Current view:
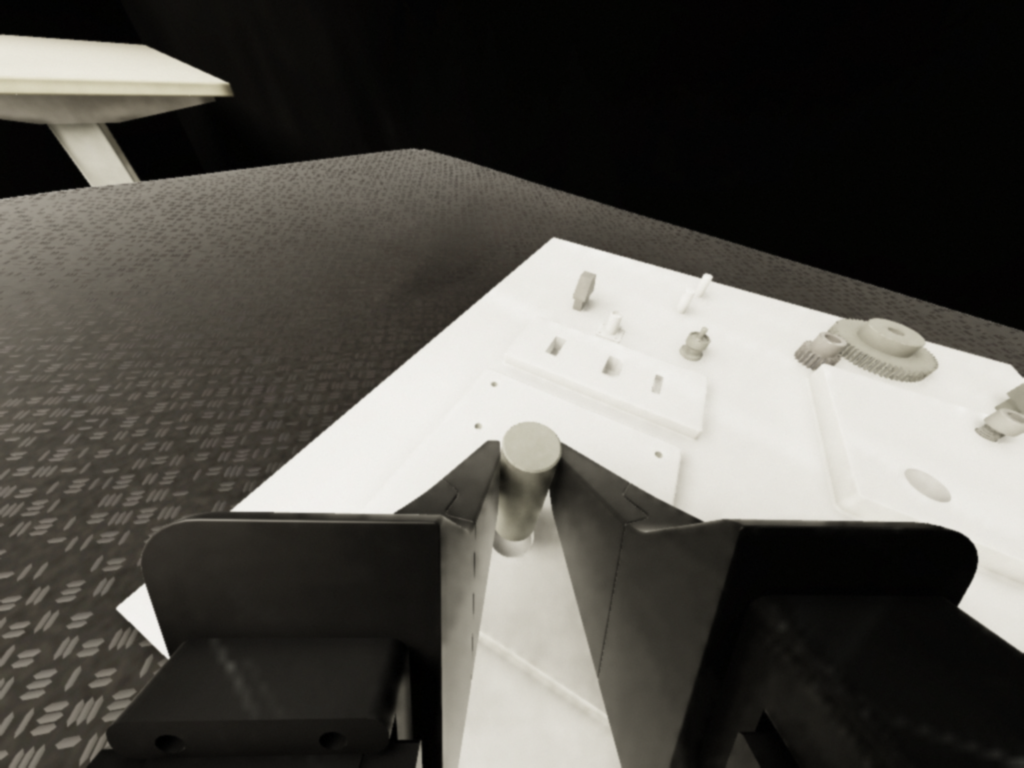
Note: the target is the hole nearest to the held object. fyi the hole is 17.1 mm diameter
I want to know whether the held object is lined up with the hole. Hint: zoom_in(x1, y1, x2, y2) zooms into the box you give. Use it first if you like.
zoom_in(420, 400, 590, 570)
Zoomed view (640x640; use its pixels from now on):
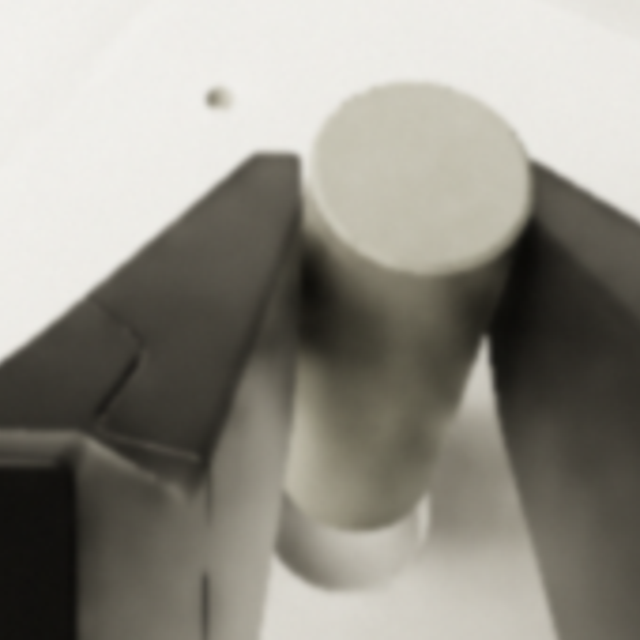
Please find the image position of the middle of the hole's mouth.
(344, 500)
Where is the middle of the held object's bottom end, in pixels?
(355, 449)
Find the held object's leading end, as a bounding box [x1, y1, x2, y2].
[273, 371, 435, 534]
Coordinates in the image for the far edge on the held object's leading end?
(371, 373)
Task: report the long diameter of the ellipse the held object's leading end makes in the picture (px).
166 px
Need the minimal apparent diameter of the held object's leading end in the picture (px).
159 px
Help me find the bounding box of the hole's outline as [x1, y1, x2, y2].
[260, 417, 428, 590]
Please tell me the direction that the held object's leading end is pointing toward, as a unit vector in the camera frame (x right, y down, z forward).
[-0.09, 0.69, 0.72]
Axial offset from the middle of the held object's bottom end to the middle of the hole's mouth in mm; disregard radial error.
7.5 mm
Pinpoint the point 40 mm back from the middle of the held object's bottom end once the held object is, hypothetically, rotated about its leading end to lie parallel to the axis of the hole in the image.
(401, 230)
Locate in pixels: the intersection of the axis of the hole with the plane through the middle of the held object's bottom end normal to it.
(351, 470)
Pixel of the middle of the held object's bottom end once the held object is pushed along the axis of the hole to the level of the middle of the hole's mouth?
(348, 479)
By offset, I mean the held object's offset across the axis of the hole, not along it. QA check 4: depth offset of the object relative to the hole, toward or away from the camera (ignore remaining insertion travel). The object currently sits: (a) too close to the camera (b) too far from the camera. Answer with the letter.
b
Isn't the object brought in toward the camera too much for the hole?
No
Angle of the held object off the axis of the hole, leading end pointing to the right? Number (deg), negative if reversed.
-1
